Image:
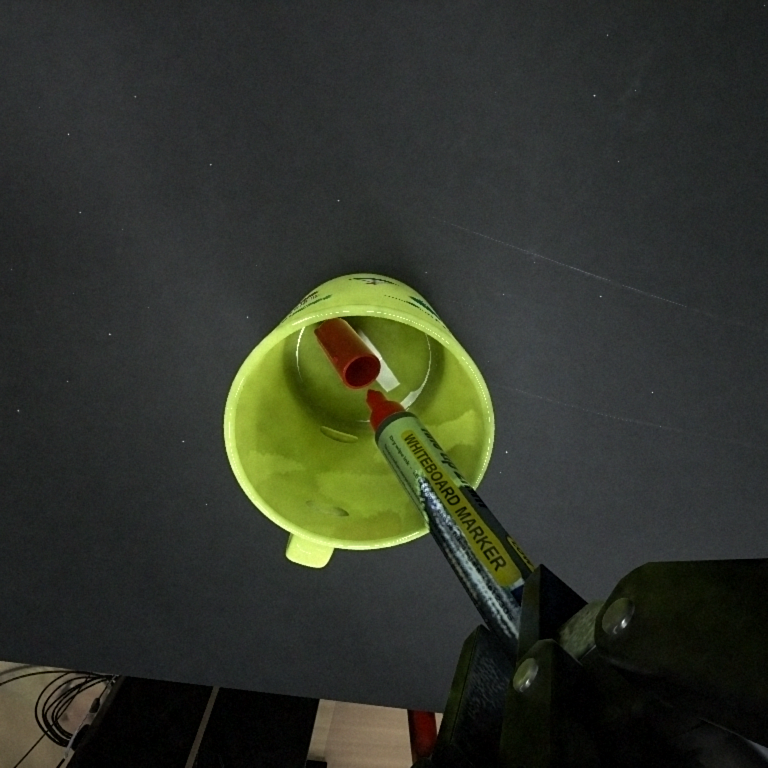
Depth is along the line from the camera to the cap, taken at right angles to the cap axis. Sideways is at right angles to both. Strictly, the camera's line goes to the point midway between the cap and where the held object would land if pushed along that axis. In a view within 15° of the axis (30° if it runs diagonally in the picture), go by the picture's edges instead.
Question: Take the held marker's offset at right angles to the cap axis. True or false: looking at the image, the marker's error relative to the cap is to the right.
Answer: False
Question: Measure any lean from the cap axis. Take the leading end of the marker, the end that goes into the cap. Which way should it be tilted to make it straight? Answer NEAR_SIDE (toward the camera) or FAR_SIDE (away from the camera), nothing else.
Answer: NEAR_SIDE
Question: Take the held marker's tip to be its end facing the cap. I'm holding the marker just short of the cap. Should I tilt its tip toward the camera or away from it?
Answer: Toward the camera.
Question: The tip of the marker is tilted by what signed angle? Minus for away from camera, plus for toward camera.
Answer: -4°
